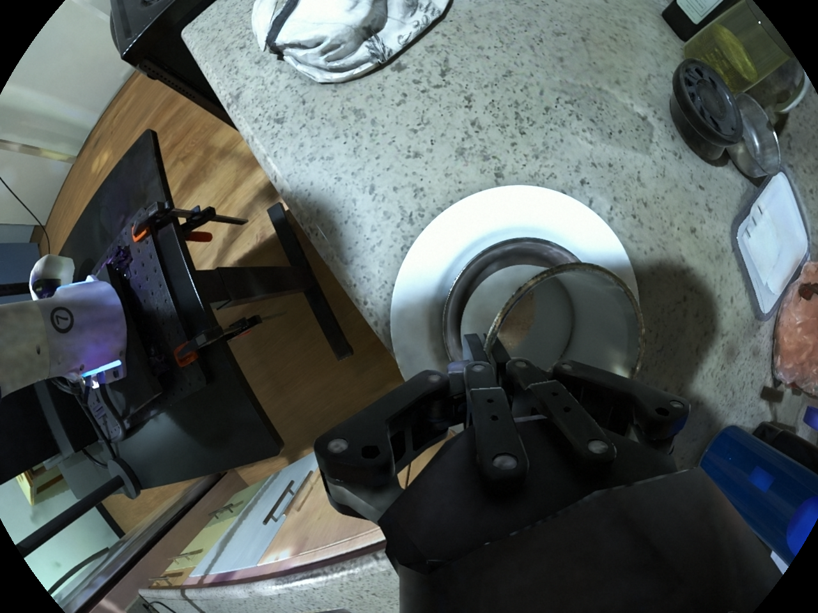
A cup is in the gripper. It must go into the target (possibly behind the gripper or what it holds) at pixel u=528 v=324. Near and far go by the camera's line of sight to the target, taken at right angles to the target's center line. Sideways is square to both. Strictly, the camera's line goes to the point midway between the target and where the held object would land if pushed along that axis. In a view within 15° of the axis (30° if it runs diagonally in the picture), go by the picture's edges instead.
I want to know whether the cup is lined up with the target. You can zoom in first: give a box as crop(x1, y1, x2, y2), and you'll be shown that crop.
crop(350, 160, 670, 480)
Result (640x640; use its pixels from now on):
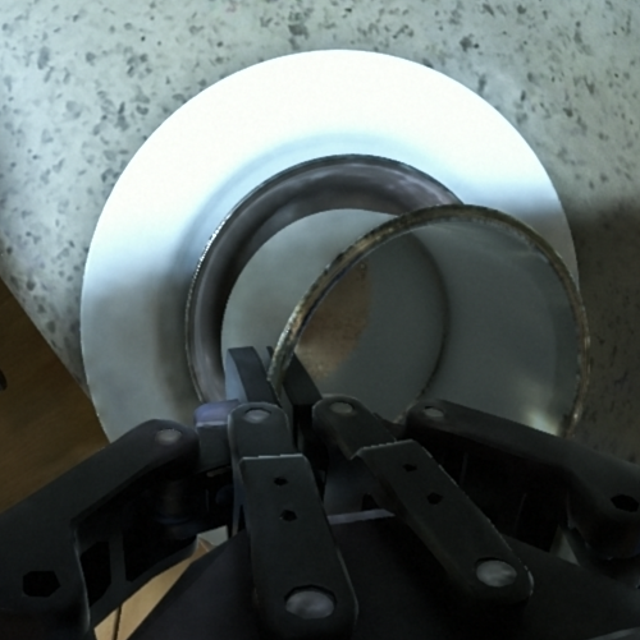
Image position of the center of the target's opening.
(357, 328)
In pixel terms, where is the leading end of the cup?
(341, 334)
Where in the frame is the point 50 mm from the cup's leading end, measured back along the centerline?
(401, 373)
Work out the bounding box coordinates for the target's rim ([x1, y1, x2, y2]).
[190, 161, 500, 483]
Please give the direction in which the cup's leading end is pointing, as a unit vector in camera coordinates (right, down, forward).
[-0.03, -0.16, 0.99]
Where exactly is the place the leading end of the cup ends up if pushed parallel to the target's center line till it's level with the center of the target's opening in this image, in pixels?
(335, 330)
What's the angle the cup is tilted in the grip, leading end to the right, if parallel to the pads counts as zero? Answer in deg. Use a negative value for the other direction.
-2
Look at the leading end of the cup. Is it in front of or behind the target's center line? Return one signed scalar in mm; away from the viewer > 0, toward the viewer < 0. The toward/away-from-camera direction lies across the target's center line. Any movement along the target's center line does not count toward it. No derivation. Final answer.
-7.2
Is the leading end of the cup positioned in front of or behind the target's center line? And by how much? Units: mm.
In front, 7.2 mm
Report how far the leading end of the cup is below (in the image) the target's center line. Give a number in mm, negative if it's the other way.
4.9
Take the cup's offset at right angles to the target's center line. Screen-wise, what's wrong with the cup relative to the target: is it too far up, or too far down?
It's too far down on the screen.
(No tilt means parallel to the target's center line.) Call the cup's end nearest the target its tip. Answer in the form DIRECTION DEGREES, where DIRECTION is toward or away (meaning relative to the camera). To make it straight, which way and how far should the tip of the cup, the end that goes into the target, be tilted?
away 7
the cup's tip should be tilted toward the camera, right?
no
